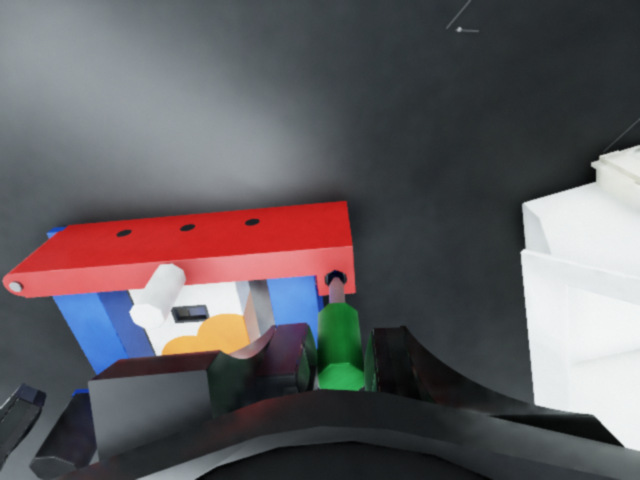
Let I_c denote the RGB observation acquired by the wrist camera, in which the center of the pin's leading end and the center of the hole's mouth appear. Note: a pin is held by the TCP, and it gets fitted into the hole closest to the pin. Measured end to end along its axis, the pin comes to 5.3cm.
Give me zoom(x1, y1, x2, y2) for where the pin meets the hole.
zoom(280, 240, 390, 350)
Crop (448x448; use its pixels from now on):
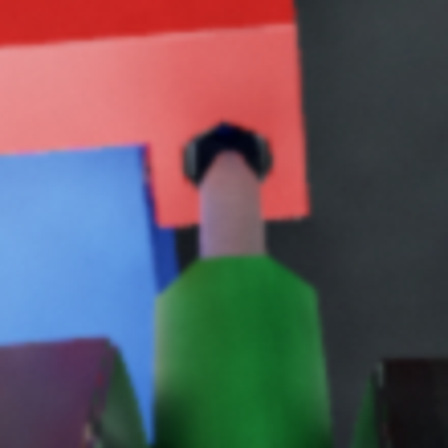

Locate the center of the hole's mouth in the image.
(226, 163)

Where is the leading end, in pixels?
(228, 161)

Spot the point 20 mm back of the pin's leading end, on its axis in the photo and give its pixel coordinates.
(235, 286)

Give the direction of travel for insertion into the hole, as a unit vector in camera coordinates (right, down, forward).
[0.00, -0.51, 0.86]

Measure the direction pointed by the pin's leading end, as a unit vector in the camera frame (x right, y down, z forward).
[0.01, -0.47, 0.88]

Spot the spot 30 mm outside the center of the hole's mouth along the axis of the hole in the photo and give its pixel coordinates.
(238, 370)

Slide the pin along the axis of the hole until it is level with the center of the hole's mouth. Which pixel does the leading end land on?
(228, 150)

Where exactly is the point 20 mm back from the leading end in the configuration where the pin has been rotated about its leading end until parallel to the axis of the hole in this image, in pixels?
(236, 294)

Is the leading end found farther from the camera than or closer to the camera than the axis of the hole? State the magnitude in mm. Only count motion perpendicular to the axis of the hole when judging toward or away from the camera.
1.7 mm closer

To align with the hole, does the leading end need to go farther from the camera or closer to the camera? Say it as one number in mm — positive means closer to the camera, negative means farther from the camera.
-1.7

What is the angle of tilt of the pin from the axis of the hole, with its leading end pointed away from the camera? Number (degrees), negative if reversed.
2.7

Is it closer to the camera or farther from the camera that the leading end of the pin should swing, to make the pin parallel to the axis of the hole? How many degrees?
2.7° closer
